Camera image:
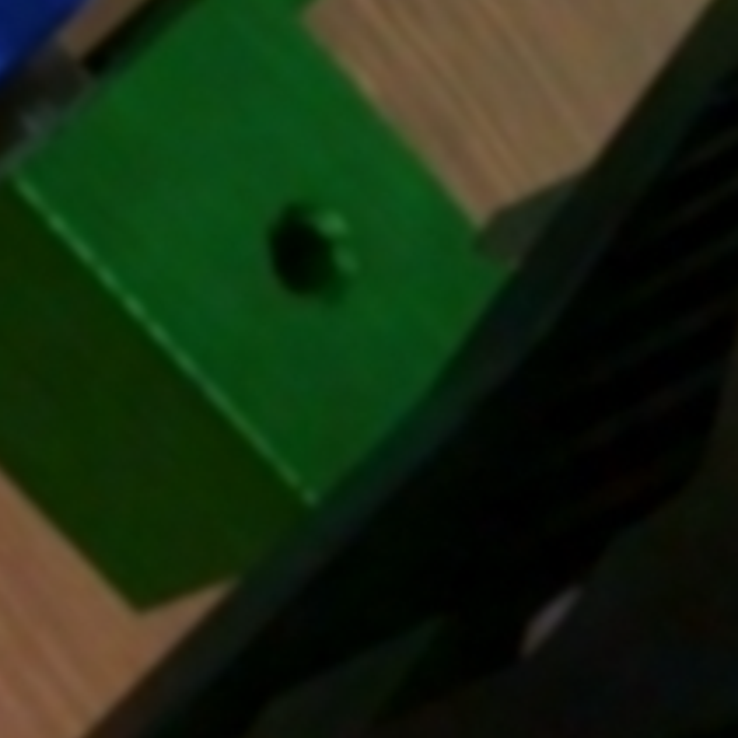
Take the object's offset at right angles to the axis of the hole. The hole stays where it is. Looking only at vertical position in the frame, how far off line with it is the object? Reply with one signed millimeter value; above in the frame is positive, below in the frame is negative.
-5.2 mm

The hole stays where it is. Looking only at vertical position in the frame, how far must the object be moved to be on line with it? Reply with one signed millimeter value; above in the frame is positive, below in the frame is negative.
+5.2 mm

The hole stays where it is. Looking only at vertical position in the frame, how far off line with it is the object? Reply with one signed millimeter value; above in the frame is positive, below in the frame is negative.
-5.2 mm

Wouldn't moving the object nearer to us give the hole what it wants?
Yes

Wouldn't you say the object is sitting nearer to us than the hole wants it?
No

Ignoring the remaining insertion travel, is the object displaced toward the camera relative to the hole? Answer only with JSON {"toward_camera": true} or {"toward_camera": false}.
{"toward_camera": false}
